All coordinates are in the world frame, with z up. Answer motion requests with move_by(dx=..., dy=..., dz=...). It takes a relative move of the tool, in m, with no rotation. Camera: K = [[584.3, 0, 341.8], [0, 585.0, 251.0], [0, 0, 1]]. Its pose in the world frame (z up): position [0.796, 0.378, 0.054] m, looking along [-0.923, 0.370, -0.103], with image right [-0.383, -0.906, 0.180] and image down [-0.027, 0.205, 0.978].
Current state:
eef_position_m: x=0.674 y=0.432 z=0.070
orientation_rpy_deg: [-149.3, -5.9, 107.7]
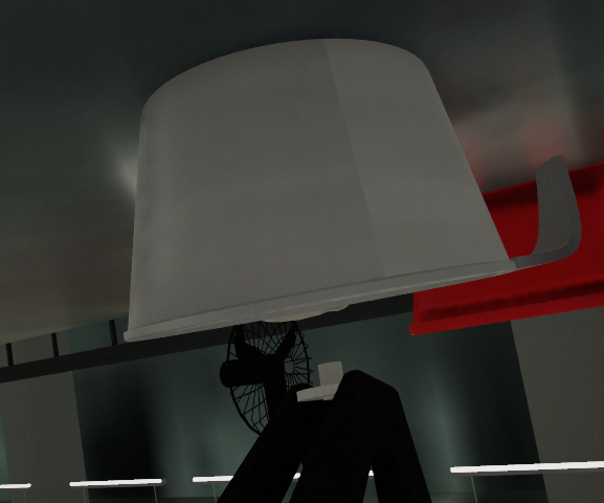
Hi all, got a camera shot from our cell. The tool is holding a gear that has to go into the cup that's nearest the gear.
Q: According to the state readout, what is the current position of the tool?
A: x=0.674 y=0.432 z=0.070
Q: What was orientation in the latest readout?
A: [-149.3, -5.9, 107.7]
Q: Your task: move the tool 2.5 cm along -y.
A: move_by(dx=0.000, dy=-0.025, dz=0.000)
